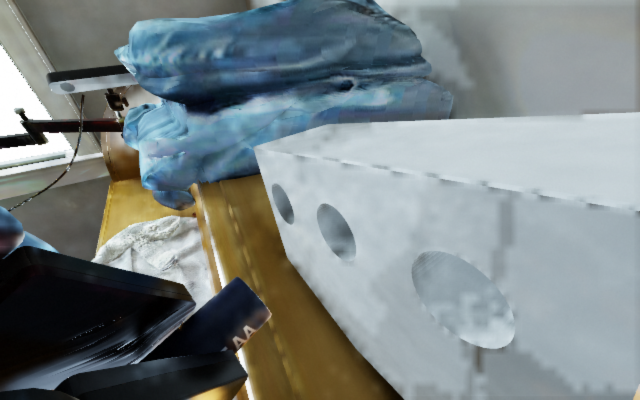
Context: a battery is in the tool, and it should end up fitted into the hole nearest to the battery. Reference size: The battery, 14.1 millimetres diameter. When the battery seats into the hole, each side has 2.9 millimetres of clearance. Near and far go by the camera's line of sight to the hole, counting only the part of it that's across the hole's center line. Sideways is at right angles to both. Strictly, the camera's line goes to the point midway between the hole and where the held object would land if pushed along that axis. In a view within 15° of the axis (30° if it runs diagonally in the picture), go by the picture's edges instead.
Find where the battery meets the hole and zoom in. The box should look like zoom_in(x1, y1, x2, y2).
zoom_in(140, 130, 400, 390)
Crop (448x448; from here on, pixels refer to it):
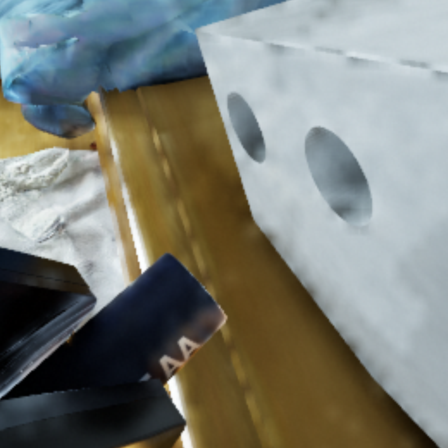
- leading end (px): (198, 283)
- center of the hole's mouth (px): (335, 176)
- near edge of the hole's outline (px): (358, 162)
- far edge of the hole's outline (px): (317, 188)
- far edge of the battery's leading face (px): (194, 284)
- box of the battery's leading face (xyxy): [168, 249, 229, 317]
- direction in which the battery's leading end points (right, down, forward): [0.67, -0.59, 0.46]
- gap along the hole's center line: 29.0 mm

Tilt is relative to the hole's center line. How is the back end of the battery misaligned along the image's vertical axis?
Tilted down

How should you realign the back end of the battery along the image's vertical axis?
Tilt it up
